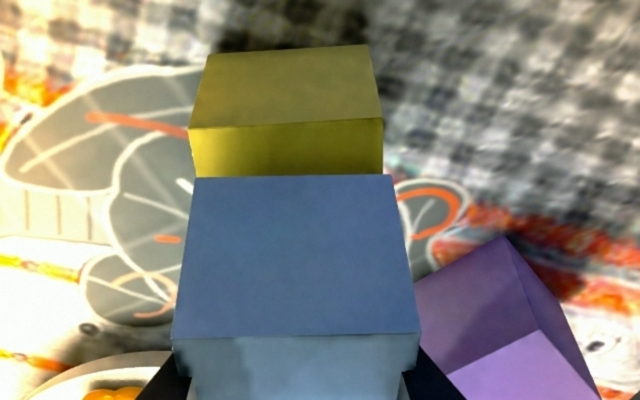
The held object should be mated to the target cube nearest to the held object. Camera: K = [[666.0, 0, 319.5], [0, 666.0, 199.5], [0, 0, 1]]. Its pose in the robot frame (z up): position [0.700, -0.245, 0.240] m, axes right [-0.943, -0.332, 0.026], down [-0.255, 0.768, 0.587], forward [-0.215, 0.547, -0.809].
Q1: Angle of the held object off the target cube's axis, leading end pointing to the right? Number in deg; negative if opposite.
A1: -1
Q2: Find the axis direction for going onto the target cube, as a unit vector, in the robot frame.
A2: [0.00, 0.00, -1.00]
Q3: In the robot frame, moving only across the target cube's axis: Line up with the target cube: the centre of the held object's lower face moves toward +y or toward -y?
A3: -y
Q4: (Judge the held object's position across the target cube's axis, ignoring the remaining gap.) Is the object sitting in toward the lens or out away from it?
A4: out
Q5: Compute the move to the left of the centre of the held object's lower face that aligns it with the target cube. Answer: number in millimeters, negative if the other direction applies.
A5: 1.0
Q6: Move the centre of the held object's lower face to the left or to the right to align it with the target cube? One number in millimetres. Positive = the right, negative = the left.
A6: -1.0
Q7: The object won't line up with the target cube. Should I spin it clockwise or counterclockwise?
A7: Spin it 4° counterclockwise.
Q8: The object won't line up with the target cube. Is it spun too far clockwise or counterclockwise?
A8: It's spun 4° too far clockwise.
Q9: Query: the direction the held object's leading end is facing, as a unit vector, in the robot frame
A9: [0.05, -0.09, -0.99]
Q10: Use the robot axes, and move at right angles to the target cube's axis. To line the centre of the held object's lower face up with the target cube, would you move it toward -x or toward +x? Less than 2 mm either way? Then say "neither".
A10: +x
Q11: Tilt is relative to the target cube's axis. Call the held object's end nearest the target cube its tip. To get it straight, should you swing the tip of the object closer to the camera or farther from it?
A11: farther
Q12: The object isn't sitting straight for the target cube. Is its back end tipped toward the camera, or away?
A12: Away
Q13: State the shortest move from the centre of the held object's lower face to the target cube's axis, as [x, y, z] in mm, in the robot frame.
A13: [3.8, -8.6, 0.0]
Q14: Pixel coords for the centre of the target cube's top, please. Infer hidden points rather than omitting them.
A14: (292, 200)
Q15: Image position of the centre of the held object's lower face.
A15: (295, 245)
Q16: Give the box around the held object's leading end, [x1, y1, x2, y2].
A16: [194, 173, 392, 305]
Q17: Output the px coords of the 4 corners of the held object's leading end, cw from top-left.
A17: (194, 176), (392, 173), (378, 301), (213, 305)
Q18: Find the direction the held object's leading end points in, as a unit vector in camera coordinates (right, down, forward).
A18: [-0.04, -0.67, 0.74]
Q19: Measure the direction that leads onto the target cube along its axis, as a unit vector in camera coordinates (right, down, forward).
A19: [-0.03, -0.59, 0.81]
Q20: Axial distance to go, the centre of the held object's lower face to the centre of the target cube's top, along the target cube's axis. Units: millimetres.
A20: 12.0 mm
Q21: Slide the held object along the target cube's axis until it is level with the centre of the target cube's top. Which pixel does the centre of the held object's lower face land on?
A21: (295, 222)
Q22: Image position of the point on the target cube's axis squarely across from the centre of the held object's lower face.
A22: (292, 222)
